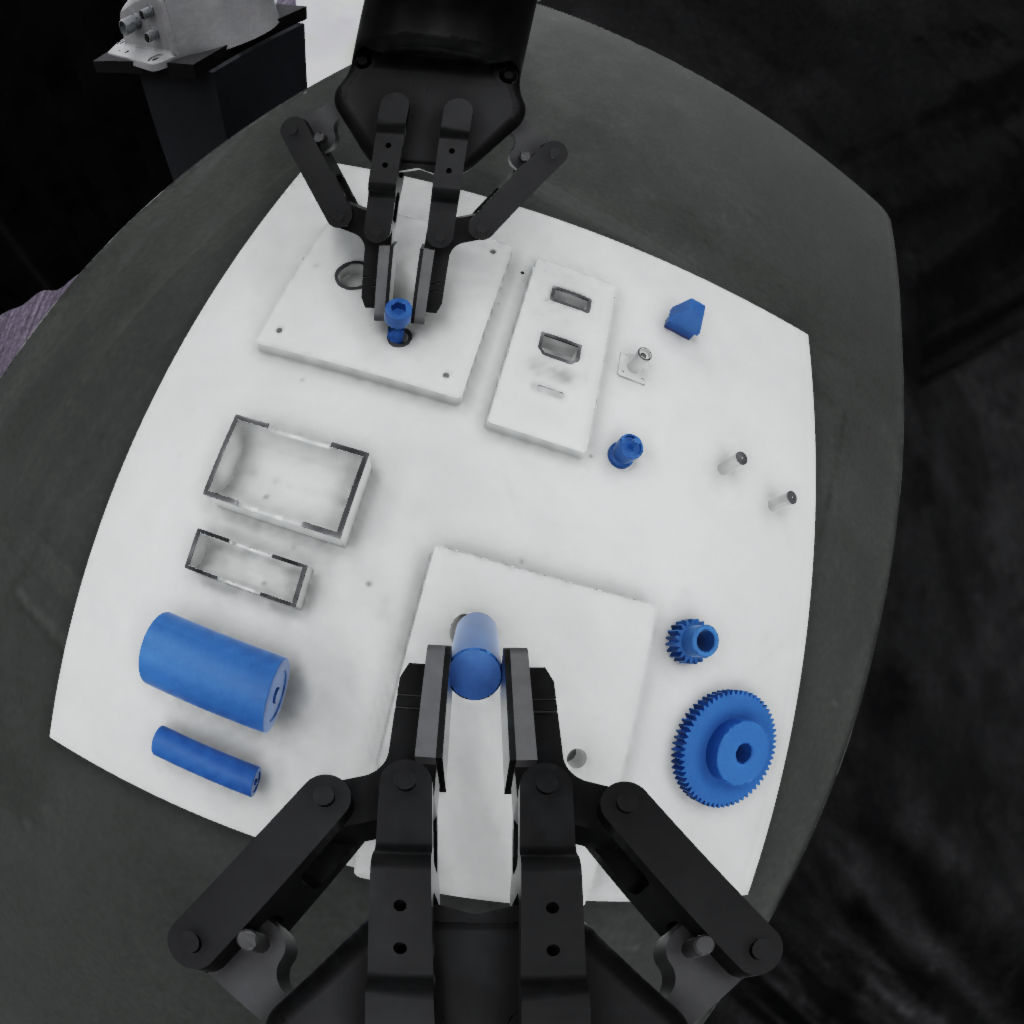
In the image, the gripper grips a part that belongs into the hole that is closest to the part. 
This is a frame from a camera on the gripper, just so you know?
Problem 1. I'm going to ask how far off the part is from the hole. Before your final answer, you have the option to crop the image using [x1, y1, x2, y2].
[430, 580, 540, 690]
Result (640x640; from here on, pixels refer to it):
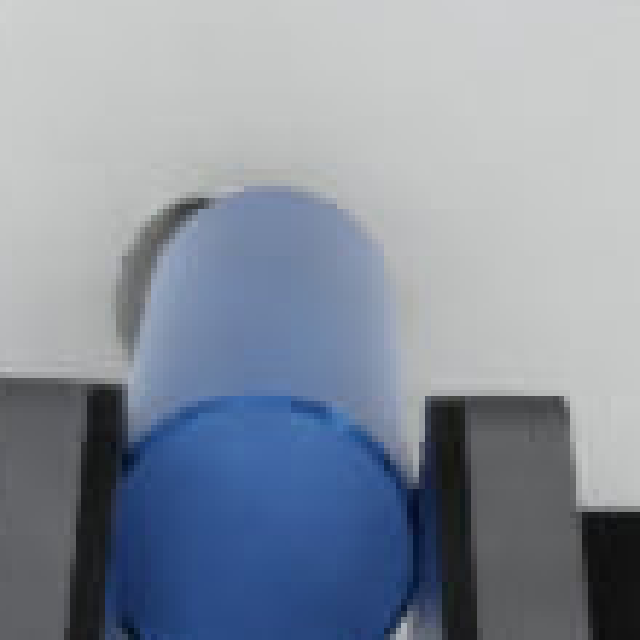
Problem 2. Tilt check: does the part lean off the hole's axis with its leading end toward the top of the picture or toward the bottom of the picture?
up
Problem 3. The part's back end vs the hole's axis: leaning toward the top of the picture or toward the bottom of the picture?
down
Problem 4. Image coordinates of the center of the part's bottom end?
(272, 304)
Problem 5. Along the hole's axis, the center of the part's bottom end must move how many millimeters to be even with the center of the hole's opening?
Can't tell exactly from nearly end-on: roughly 15 to 37 mm. A look from the side would help.
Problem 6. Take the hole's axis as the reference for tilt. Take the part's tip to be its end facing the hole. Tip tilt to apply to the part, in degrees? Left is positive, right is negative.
+8°
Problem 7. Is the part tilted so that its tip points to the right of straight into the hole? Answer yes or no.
yes
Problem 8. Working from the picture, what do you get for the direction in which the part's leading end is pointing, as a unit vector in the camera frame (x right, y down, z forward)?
[-0.06, -0.01, 1.00]
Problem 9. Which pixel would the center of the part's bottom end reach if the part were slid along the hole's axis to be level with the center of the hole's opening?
(236, 307)
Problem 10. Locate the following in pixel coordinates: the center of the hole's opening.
(233, 305)
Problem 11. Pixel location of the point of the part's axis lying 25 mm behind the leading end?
(268, 410)
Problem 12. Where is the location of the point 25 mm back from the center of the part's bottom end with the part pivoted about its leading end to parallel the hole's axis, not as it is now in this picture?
(334, 298)
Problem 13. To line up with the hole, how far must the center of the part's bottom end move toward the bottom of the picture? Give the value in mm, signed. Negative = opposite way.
-0.2
